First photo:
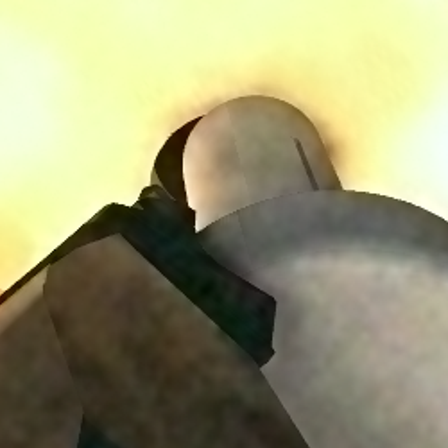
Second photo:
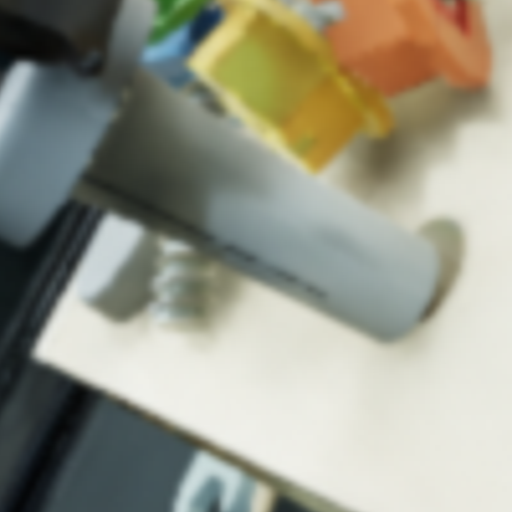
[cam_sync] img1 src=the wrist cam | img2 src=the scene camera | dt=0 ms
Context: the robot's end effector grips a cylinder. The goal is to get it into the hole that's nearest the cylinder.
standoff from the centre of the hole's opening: 2 mm
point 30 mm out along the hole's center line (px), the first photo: (242, 317)
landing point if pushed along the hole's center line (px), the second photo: (416, 299)
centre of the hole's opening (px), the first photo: (231, 188)
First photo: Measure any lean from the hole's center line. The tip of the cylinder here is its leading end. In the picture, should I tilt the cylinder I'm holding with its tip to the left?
No
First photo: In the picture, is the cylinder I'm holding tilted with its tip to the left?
Yes
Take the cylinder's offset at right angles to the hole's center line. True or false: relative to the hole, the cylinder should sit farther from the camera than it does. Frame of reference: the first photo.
True
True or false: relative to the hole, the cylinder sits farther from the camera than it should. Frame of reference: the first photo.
False
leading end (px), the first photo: (253, 161)
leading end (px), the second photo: (405, 293)
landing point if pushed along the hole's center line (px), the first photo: (252, 155)
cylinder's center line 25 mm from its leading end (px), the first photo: (286, 271)
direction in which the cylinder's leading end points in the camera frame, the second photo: [0.86, 0.48, 0.17]
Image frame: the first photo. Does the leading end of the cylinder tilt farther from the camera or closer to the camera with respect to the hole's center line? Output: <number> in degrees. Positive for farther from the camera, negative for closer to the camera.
-2.1
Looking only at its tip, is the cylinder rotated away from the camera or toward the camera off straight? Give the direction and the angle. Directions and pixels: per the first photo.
Toward the camera, 2.1°
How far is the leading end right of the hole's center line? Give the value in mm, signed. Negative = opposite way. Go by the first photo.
+2
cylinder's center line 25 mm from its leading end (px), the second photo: (234, 200)
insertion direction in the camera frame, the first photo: [-0.11, -0.47, 0.88]
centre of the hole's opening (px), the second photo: (419, 272)
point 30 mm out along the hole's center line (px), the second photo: (228, 152)
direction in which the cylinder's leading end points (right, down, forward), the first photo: [-0.18, -0.49, 0.85]
